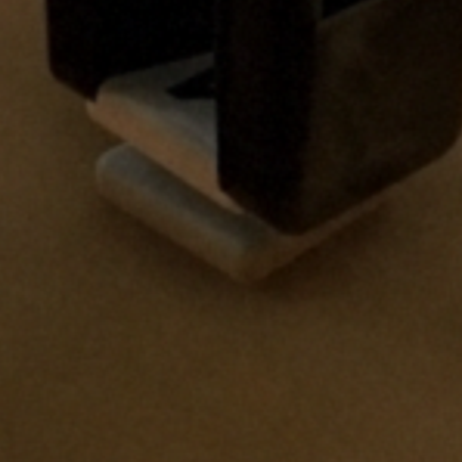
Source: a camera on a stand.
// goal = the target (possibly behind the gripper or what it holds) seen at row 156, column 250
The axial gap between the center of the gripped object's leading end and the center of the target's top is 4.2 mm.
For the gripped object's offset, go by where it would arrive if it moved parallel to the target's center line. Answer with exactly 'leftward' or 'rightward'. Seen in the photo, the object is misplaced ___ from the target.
leftward

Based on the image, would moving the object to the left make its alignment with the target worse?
Yes

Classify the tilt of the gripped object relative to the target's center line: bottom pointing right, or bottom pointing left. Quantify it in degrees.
left, 9°

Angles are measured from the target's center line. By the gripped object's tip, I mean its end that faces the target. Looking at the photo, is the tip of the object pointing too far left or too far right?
It's pointing too far left.

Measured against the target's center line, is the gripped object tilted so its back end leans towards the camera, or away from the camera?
away

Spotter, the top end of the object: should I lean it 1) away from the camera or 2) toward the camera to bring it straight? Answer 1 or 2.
2

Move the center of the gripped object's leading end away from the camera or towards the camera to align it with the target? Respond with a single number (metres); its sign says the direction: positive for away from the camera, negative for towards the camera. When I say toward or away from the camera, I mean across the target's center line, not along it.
0.0035
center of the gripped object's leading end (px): (242, 141)
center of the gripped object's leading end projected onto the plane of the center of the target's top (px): (241, 181)
